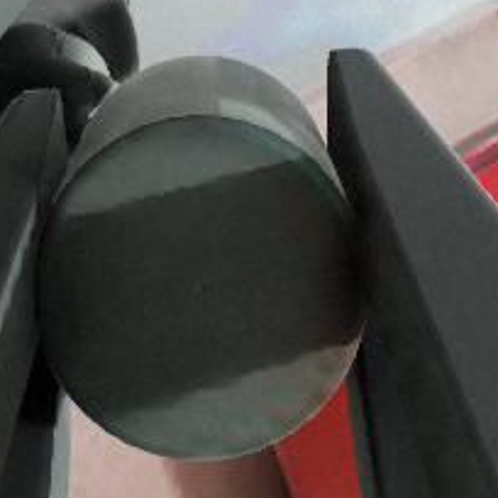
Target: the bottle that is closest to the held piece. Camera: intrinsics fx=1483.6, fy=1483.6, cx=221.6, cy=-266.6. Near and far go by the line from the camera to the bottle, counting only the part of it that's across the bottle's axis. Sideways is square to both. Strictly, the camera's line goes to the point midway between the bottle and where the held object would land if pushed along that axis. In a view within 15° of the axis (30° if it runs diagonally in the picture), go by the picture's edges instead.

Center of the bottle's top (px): (86, 118)
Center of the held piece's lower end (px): (201, 185)
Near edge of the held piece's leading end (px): (93, 113)
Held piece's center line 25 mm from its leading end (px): (200, 275)
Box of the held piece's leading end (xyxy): [72, 54, 330, 317]
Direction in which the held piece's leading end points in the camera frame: [-0.01, 0.08, 1.00]
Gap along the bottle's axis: 28.7 mm
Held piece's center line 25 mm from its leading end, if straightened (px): (347, 268)
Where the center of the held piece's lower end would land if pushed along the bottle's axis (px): (90, 121)
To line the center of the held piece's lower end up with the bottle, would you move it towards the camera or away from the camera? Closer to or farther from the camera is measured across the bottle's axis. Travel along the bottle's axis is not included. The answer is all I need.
Towards
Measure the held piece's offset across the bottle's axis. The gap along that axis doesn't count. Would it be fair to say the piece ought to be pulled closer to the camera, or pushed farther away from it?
pulled
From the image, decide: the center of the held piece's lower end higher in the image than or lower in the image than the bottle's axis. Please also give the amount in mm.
Lower, 0.1 mm
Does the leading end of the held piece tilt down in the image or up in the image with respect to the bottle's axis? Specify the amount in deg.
Up, 11°
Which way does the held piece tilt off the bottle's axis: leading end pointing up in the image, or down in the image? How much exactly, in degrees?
Up, 11°
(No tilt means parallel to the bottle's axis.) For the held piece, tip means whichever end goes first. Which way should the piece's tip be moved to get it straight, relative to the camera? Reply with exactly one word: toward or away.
toward
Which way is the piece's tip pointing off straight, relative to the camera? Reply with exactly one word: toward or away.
away
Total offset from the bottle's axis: 0.6 mm
